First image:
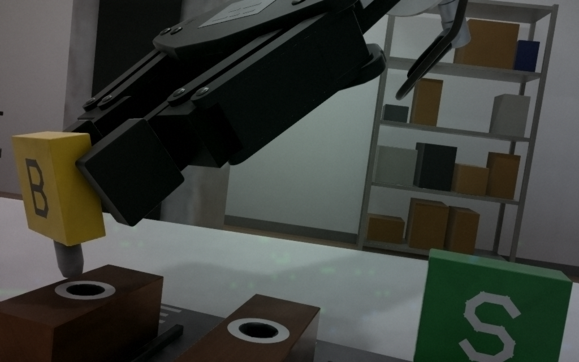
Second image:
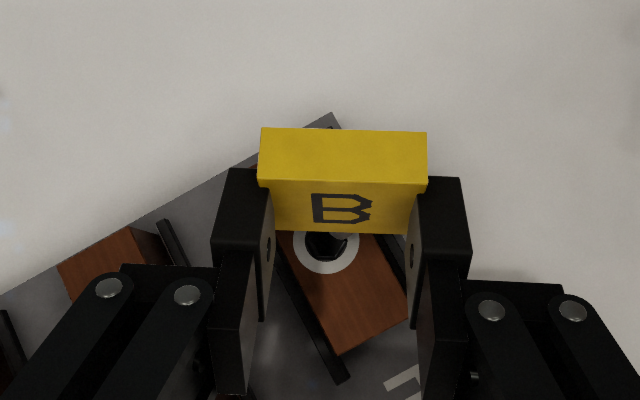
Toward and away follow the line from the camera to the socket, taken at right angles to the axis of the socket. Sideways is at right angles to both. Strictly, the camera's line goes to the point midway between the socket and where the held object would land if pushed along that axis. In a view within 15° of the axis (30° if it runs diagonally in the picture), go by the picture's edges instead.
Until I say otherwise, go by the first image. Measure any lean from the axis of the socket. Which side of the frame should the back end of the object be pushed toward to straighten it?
Right

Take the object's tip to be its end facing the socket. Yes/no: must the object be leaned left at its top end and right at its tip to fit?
no

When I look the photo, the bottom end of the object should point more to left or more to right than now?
left

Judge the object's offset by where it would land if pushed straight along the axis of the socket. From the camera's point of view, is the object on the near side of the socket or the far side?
The far side.

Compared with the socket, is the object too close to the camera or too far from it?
Too far

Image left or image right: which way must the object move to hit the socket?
Image right

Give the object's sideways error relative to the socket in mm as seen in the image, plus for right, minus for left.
-3.2 mm
